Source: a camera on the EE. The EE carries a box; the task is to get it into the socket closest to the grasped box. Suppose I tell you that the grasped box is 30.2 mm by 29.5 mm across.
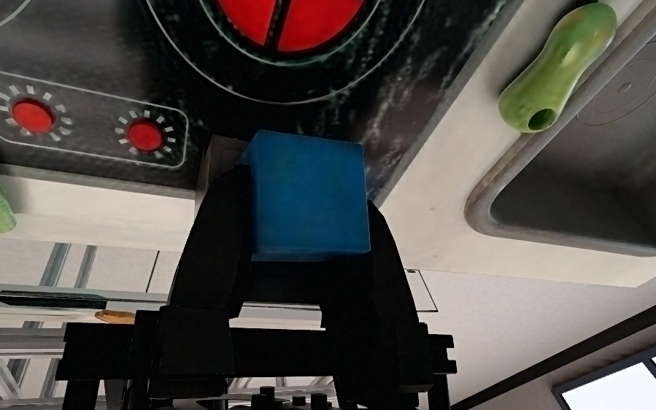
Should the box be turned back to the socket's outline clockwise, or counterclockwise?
clockwise

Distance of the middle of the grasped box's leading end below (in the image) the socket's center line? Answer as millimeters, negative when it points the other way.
1

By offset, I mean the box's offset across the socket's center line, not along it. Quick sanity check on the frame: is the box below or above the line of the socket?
Below

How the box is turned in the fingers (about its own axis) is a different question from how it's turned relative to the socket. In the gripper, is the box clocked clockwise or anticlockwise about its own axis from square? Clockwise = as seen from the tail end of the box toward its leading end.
Anticlockwise

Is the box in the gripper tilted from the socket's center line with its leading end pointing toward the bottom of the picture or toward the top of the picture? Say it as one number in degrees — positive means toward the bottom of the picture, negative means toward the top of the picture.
0

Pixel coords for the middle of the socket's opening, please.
[278, 214]

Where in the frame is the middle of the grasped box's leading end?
[277, 216]

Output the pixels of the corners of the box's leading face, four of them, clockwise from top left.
[231, 169], [317, 177], [321, 262], [230, 261]

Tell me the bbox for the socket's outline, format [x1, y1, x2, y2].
[225, 160, 323, 266]

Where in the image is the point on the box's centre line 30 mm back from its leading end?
[315, 191]

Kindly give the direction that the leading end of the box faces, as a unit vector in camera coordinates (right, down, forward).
[-0.36, 0.20, 0.91]

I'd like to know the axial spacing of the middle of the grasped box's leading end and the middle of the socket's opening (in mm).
2 mm

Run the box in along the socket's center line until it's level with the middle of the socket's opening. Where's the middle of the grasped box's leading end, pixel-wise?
[275, 218]
